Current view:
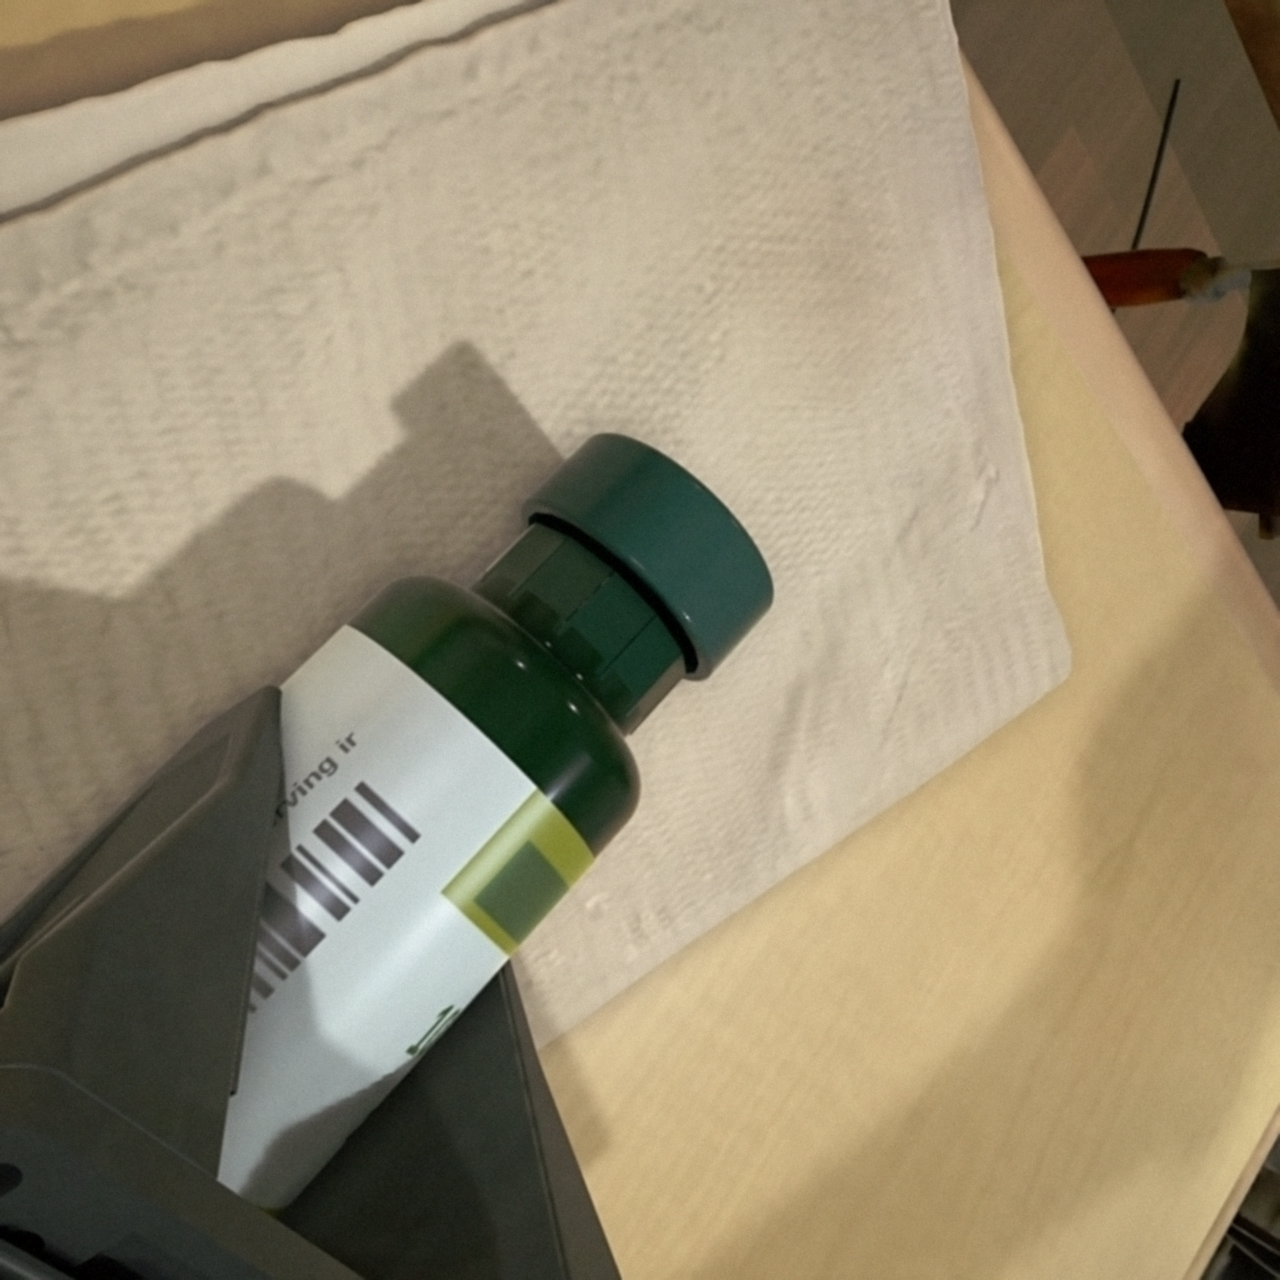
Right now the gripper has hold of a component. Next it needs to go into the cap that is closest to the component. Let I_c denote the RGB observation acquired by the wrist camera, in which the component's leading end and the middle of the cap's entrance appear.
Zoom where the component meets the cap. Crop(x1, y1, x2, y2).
crop(230, 480, 850, 1100)
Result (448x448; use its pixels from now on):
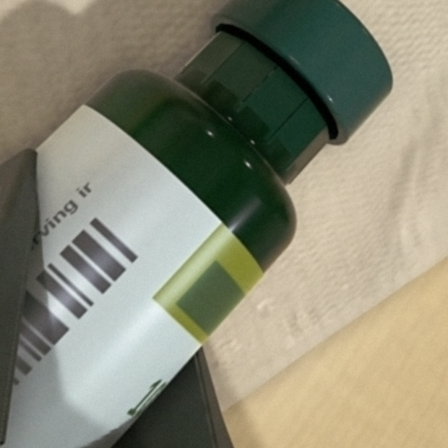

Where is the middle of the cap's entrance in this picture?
(275, 83)

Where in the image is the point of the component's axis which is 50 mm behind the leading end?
(101, 266)

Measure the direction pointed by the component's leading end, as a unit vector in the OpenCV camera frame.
[0.66, -0.71, 0.26]

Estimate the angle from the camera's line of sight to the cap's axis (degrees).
75.0°

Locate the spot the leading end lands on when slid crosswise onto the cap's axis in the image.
(272, 86)

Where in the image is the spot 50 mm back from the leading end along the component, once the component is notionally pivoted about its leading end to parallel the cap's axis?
(102, 266)

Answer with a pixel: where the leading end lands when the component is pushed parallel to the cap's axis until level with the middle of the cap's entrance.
(273, 85)

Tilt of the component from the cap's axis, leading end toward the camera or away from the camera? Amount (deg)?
away, 0.8°

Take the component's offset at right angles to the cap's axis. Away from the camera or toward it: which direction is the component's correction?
Toward the camera.

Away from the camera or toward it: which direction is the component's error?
Away from the camera.
